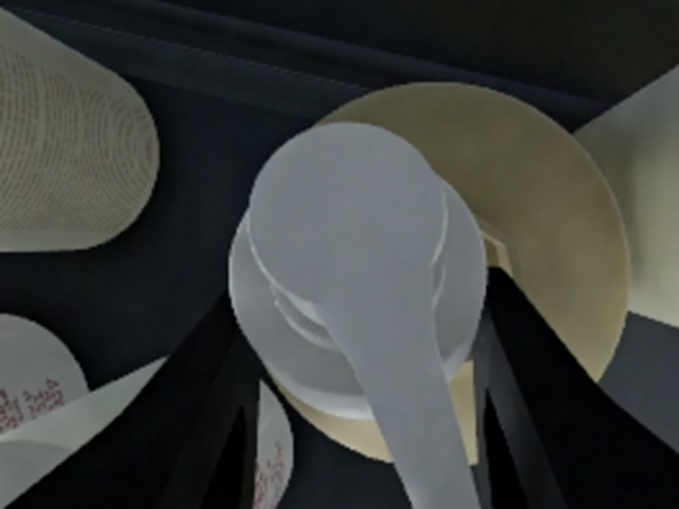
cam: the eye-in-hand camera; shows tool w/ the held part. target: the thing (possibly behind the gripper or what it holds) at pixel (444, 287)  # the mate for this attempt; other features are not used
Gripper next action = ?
Tilt the held part's rear end 17.0° down in the image, pivoting on its leading end. Move the held part 10.8 mm right and 1.8 mm up in the image. Then push it straight on.
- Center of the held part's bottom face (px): [364, 307]
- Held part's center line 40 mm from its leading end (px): [345, 210]
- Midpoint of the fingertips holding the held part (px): [364, 312]
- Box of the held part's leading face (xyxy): [253, 201, 477, 419]

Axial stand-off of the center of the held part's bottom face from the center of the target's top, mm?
Unclear from nearly end-on: about 10 to 24 mm. A look from the side would help.
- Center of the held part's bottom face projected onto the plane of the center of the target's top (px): [369, 300]
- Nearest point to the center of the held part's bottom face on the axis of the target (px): [448, 293]
